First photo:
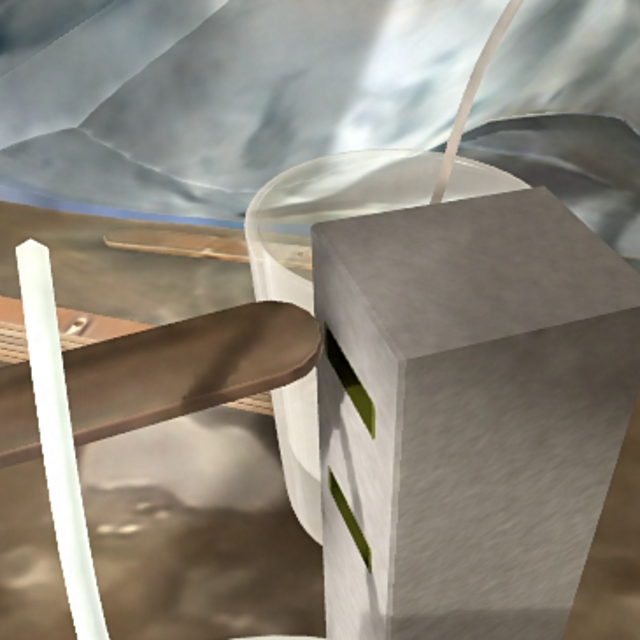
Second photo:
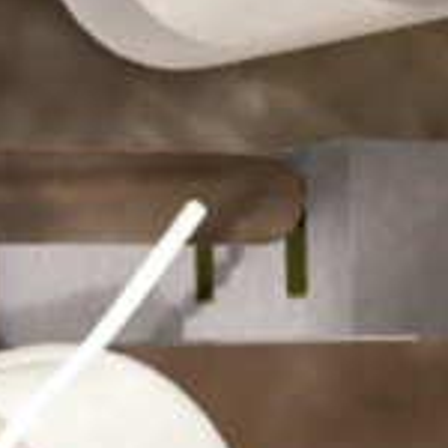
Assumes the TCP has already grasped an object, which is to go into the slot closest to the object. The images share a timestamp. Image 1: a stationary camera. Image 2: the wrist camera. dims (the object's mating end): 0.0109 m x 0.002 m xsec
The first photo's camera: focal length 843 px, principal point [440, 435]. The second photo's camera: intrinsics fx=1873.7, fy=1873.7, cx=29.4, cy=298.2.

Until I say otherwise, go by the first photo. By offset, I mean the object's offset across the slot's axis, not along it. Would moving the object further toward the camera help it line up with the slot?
Yes

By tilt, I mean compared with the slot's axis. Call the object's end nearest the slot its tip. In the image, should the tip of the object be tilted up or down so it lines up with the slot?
down

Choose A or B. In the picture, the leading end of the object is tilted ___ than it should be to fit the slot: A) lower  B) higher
B

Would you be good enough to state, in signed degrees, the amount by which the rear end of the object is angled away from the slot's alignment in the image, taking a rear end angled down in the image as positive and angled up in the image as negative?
+3°

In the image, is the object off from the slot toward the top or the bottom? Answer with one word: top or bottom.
top

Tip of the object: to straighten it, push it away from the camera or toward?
Away

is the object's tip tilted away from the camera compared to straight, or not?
no
